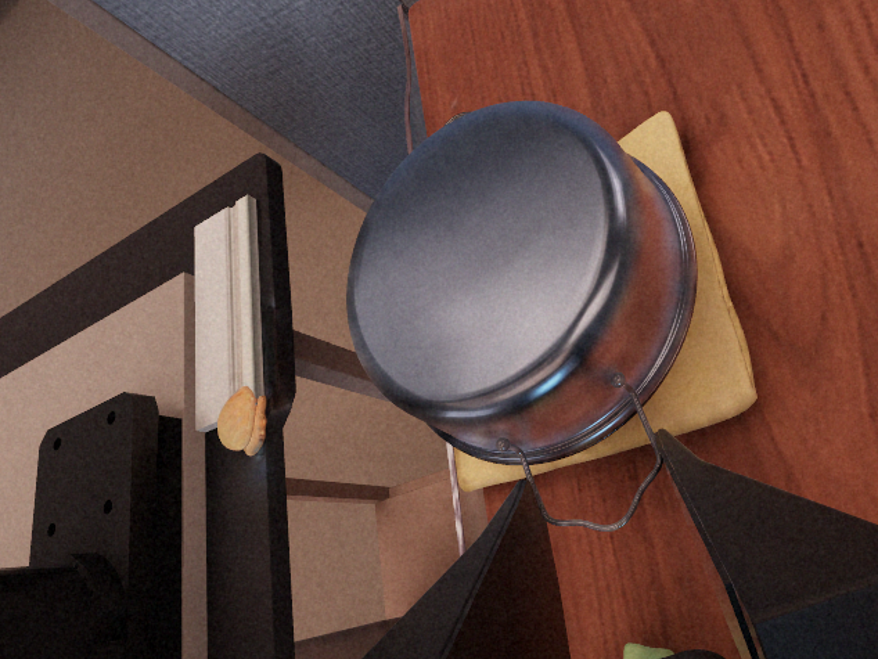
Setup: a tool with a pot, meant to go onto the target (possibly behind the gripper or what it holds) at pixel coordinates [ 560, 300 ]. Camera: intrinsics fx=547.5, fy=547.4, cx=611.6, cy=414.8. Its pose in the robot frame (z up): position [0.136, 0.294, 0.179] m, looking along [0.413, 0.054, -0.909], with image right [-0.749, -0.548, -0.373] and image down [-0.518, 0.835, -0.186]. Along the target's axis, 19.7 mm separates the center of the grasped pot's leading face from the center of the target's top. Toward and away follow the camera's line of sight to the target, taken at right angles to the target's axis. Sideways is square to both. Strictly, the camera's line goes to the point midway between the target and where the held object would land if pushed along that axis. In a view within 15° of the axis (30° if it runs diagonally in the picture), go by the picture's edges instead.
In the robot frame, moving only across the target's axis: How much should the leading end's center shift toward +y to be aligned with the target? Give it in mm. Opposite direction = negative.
-5
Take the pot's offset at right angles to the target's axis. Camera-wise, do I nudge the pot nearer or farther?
farther
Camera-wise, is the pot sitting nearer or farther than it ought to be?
nearer
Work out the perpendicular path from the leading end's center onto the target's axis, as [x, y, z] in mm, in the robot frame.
[5.8, -5.4, 0.0]
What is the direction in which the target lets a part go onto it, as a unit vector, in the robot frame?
[0.00, 0.00, -1.00]
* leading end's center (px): (533, 298)
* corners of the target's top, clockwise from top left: (420, 231), (667, 108), (755, 395), (454, 488)
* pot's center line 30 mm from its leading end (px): (472, 251)
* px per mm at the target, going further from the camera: 2.5
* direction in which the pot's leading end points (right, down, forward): [0.37, 0.20, 0.91]
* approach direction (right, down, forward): [0.37, 0.19, 0.91]
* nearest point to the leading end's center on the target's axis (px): (530, 275)
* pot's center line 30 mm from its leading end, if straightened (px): (472, 253)
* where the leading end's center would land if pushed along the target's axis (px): (563, 321)
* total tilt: 1°
